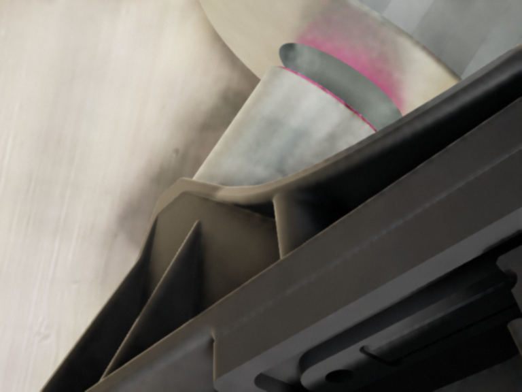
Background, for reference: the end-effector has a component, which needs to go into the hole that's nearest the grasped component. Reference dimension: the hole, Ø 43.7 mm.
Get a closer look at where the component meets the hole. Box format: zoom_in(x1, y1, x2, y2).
zoom_in(180, 40, 420, 280)
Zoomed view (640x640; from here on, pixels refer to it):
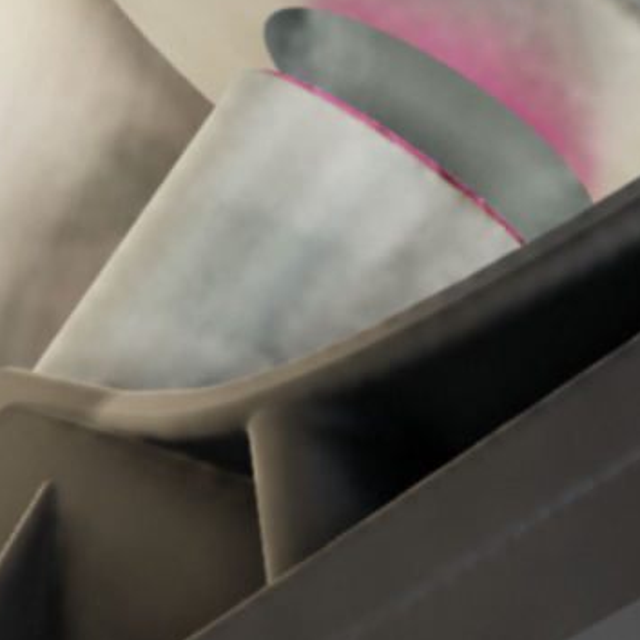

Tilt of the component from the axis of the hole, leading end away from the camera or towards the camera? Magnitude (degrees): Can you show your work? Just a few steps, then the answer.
Leading end at [397, 176]
20 mm back along its center line: [296, 319]
If it were straight, that would be at [300, 320]
The difference has a component of 2.6 px away from the camera
At about 1.24 px/mm, that's 2.6 / 1.24 = 2.1 mm
Its rear end leans asin(2.1 / 20) = 6° that way, so its leading end points towards the camera
=> Towards, 6 degrees

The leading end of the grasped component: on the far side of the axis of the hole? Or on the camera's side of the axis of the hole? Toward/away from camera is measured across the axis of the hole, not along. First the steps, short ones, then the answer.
Leading end at [397, 176], hole at [425, 136]
Gap along the axis ≈ 4.6 mm
Pushed straight in, it lands at [419, 143]
Its miss has a component of 10.1 px away from the camera
Scale that way ≈ 2.73 px/mm
Offset = 10.1 / 2.73 = 3.7 mm
=> Far side

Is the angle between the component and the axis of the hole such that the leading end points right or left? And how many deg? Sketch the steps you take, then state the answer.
Leading end at [397, 176]
20 mm back along its center line: [296, 319]
If it were straight, that would be at [300, 320]
The difference has a component of 4.4 px left
At about 8.72 px/mm, that's 4.4 / 8.72 = 0.5 mm
Its rear end leans asin(0.5 / 20) = 1° that way, so its leading end points right
=> Right, 1 degree
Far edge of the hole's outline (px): [396, 180]
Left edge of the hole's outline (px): [263, 28]
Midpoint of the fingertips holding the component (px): [124, 477]
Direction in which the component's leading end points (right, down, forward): [0.58, -0.81, -0.06]
